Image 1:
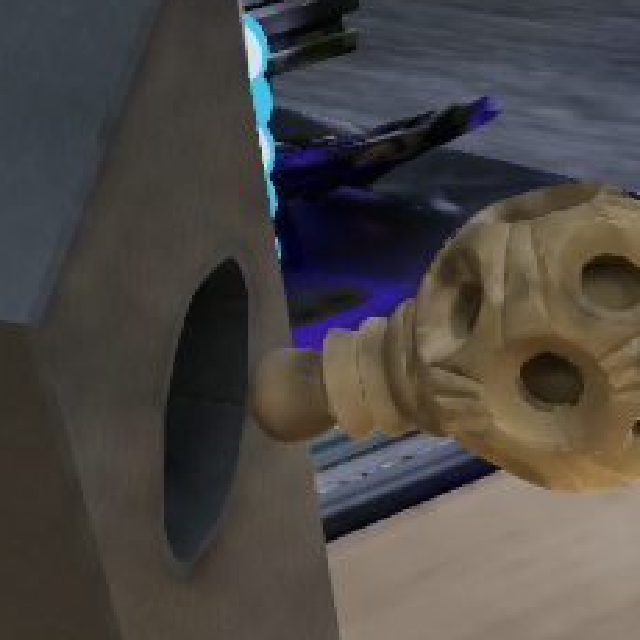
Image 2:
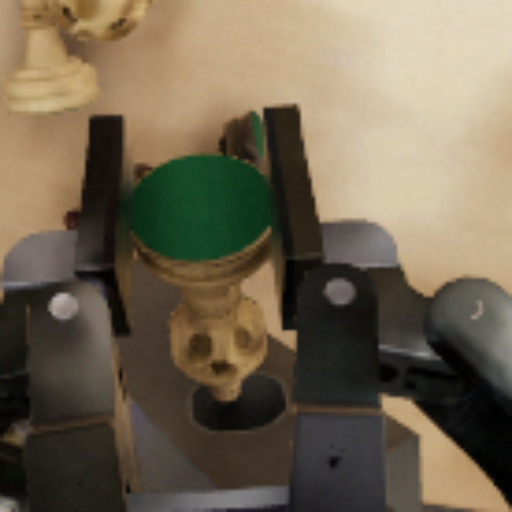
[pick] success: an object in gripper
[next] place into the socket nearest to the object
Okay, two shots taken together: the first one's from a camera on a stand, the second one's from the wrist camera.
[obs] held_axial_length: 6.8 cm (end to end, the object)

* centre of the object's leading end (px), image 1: [252, 404]
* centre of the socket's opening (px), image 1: [207, 409]
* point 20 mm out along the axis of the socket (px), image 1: [472, 444]
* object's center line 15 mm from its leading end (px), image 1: [439, 364]
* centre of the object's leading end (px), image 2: [225, 393]
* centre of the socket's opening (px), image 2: [238, 401]
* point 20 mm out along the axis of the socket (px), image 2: [227, 336]
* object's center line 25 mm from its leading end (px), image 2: [217, 336]
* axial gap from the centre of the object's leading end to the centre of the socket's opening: 3 mm
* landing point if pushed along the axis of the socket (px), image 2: [227, 402]
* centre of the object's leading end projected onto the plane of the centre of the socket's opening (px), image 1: [217, 399]
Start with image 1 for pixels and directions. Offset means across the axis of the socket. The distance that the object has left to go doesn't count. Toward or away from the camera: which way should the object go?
Toward the camera
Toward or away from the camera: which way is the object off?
Away from the camera
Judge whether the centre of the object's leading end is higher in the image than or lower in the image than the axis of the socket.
higher
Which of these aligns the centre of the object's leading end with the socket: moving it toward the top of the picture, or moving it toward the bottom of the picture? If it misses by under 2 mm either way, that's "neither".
neither
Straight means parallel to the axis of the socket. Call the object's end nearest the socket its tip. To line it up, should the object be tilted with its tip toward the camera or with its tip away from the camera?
Tilt it 10° with its tip toward the camera.
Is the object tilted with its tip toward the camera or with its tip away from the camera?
It's tilted 10° with its tip away from the camera.
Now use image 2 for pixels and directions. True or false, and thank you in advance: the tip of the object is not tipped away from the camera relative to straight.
False
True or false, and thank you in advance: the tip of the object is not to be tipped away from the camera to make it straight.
True
